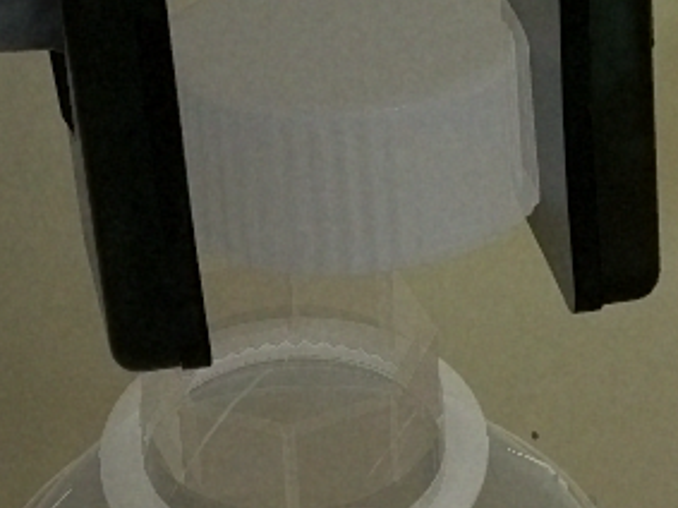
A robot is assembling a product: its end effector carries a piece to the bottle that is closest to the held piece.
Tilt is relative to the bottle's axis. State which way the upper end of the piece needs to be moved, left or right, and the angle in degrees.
Right, 2 degrees
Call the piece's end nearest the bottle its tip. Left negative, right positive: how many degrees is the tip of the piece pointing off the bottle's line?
2°
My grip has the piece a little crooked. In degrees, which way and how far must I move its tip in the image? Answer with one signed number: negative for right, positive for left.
2°
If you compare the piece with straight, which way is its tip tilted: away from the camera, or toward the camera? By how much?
Toward the camera, 15 degrees
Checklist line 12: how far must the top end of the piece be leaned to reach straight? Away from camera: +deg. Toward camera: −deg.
-15°
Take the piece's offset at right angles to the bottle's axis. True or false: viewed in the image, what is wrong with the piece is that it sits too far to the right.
True
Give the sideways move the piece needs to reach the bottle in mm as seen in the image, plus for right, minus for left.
-5.8 mm
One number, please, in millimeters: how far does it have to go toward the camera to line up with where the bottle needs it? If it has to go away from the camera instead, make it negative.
-1.7 mm
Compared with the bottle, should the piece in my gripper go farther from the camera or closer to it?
It should go farther from the camera.
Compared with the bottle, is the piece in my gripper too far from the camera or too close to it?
It's too close to the camera.
